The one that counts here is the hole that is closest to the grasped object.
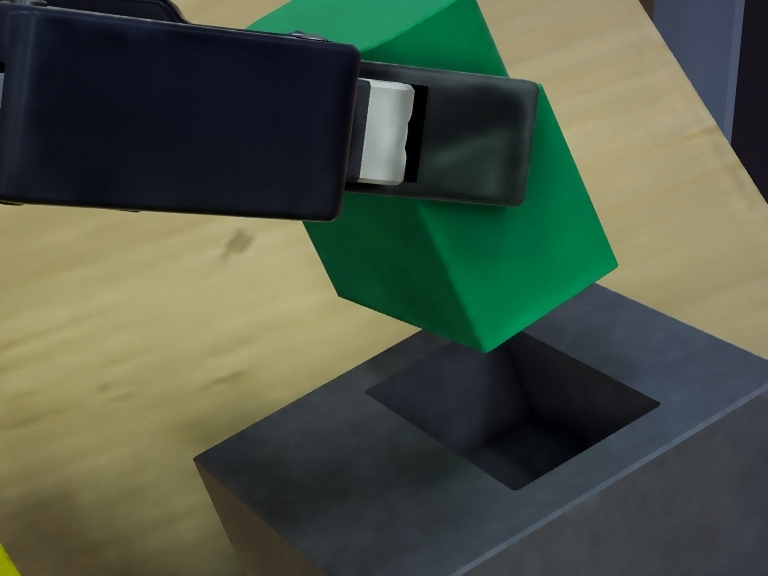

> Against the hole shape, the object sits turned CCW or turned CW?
CCW
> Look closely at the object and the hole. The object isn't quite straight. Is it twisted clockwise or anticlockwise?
anticlockwise
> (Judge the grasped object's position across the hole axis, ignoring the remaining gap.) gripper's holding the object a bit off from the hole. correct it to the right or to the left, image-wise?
to the left
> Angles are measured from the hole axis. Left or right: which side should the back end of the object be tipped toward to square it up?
Right
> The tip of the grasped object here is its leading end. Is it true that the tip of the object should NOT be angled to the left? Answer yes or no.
no
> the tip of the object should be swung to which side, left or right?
left
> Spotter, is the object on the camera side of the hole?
No
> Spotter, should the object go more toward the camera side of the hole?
Yes
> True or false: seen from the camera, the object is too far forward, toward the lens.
False
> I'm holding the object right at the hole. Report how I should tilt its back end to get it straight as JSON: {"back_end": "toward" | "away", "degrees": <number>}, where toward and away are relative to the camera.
{"back_end": "toward", "degrees": 2.4}
